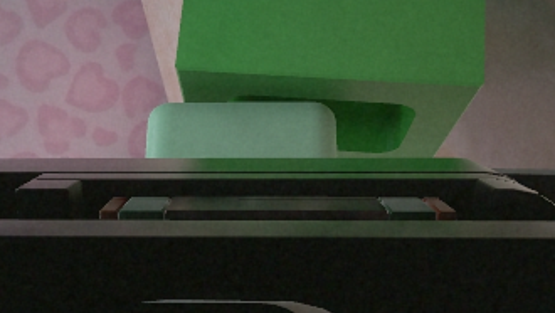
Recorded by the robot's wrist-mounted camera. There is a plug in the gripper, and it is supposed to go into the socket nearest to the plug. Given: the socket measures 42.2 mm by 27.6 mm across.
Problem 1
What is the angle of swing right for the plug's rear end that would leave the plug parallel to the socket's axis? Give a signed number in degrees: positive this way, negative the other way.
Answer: -5

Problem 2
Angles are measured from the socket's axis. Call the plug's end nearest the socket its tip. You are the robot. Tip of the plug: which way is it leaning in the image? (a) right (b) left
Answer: b

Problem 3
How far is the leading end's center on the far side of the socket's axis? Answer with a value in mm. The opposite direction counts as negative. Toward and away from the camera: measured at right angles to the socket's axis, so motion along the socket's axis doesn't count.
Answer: -4

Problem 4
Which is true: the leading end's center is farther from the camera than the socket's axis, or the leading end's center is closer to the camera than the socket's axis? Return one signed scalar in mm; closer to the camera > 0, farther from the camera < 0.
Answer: 4

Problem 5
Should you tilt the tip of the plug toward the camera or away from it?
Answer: toward

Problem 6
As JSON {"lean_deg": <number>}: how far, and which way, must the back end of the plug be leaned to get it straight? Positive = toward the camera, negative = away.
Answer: {"lean_deg": -6}

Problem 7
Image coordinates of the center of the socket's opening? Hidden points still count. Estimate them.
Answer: [317, 126]

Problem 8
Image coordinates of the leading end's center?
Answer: [241, 128]

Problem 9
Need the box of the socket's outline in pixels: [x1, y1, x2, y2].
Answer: [226, 93, 421, 154]

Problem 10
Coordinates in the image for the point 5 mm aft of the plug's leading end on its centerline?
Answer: [241, 147]

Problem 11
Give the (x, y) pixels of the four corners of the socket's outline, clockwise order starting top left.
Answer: [226, 93], [421, 105], [395, 154], [231, 143]

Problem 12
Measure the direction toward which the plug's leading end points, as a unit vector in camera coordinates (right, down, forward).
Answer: [0.03, -0.94, 0.33]

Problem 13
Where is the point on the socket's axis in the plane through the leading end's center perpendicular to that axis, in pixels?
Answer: [315, 141]

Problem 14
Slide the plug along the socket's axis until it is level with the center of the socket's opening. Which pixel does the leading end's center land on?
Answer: [242, 113]

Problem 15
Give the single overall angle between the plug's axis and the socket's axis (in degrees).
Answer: 8°
